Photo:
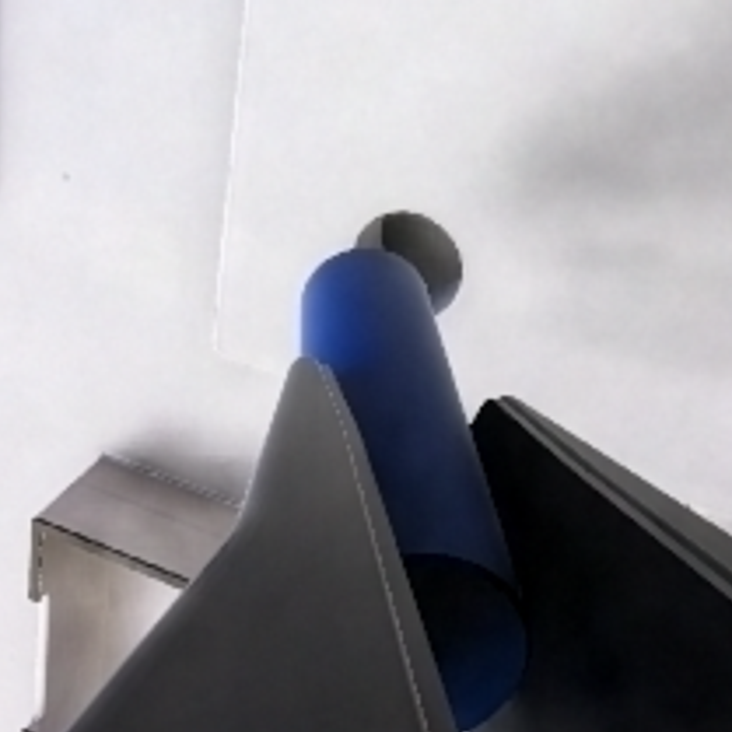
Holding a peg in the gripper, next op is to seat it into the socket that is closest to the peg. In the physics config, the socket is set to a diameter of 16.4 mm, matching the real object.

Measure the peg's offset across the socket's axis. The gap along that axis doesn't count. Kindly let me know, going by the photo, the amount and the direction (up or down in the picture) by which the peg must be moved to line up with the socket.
Down, 3.3 mm

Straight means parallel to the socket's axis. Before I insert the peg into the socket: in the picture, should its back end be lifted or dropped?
Lifted

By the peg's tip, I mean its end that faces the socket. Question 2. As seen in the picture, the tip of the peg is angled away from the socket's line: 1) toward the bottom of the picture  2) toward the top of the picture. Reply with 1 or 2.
2

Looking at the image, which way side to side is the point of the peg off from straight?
Left

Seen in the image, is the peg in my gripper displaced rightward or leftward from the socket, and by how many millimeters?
Rightward, 0.9 mm
